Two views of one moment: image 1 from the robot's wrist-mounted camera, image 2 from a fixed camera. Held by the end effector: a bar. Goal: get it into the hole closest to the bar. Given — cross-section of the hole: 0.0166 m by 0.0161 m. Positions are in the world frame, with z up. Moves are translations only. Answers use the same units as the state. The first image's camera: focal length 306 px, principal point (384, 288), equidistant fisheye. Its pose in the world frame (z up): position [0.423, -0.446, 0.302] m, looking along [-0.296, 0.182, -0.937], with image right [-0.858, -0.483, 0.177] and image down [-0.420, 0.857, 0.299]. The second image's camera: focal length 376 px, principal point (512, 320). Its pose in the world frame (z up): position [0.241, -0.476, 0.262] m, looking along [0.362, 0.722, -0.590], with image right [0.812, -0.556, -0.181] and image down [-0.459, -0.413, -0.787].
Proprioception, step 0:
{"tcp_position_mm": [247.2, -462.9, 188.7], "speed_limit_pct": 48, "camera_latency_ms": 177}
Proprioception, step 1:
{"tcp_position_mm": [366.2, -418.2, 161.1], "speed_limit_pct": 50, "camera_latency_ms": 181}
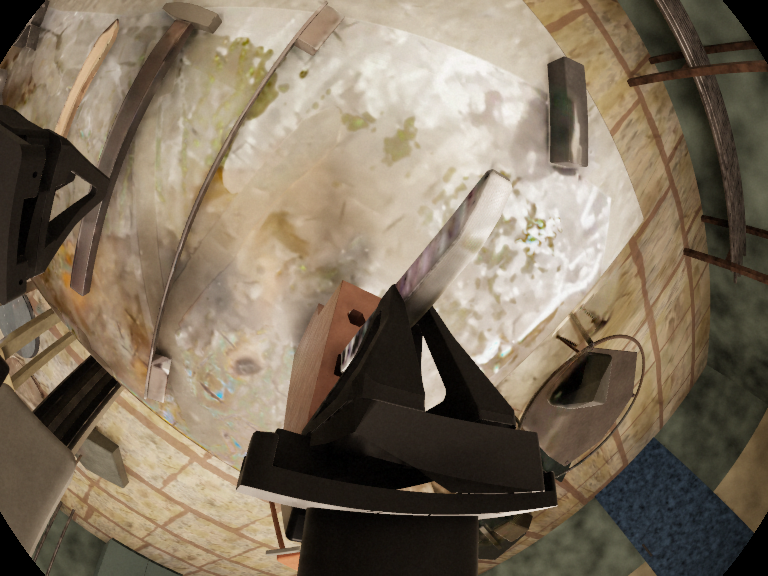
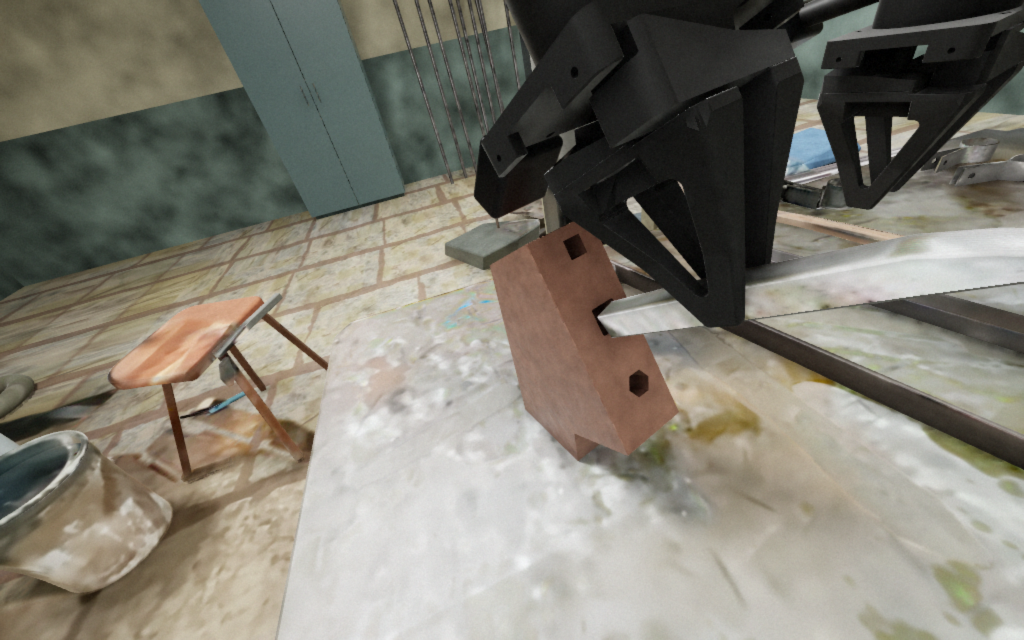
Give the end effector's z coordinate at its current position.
161.1
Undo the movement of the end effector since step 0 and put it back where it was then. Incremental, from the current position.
[-119.0, -44.7, 27.6]
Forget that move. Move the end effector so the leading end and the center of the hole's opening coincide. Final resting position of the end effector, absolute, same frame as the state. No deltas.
[367.4, -414.5, 160.4]
